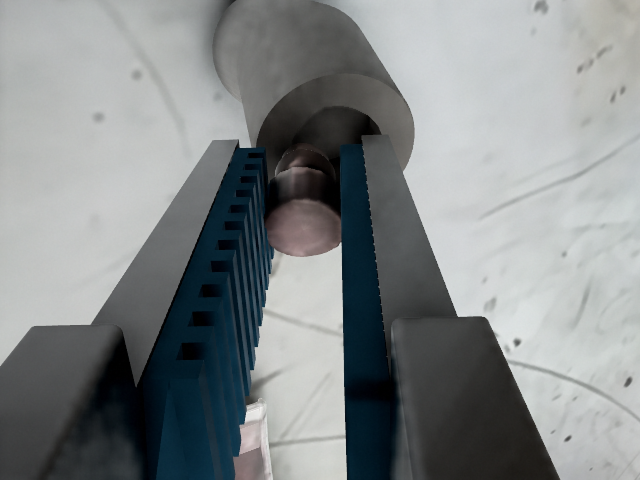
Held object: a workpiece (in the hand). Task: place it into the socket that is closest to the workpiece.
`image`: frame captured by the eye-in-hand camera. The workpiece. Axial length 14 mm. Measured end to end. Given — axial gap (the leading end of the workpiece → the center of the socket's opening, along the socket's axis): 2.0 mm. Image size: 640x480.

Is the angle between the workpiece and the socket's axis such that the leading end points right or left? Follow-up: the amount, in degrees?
13° right
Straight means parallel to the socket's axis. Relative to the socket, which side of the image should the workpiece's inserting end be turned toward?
Left
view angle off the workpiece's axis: 39°
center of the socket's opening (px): (336, 149)
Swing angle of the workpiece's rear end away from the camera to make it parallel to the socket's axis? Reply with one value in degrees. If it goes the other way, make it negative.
-3
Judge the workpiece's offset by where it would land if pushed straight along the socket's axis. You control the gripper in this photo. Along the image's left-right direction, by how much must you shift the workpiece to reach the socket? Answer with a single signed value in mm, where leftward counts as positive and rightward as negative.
-5.0 mm
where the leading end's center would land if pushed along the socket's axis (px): (302, 154)
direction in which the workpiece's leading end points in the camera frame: [0.01, -0.72, 0.69]
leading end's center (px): (304, 162)
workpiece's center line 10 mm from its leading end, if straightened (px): (317, 202)
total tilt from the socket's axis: 13°
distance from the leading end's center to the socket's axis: 5.1 mm
